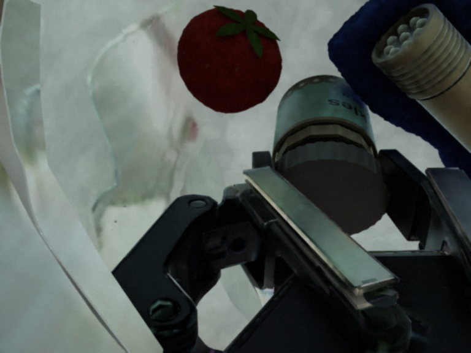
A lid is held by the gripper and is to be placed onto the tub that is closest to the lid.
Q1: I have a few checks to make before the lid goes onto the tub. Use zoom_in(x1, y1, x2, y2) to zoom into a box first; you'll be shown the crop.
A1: zoom_in(220, 80, 430, 290)
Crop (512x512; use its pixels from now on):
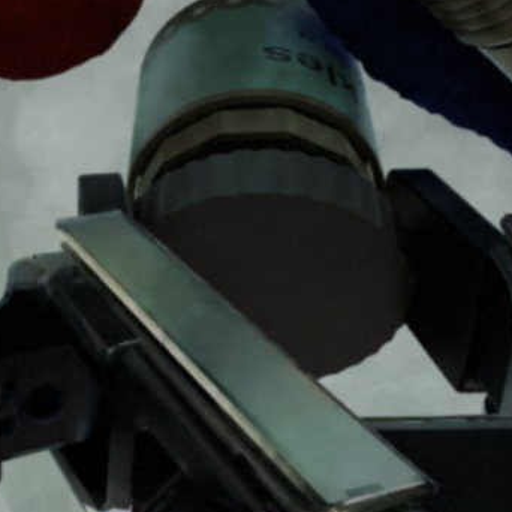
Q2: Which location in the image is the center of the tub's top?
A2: x=253, y=230
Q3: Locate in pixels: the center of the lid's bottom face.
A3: x=256, y=256
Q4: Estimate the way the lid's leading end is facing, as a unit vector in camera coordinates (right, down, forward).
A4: [0.13, -0.71, 0.69]
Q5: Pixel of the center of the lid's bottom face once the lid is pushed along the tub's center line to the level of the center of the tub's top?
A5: x=255, y=228
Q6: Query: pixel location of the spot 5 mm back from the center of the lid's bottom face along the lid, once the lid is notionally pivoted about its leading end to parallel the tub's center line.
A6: x=257, y=276
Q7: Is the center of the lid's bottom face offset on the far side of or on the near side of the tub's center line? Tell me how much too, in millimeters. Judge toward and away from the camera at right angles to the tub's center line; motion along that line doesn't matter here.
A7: 0.5 mm to the near side
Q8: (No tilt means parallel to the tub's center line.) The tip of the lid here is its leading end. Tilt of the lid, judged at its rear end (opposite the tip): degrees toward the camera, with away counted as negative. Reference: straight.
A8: -6°
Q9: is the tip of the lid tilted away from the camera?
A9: no
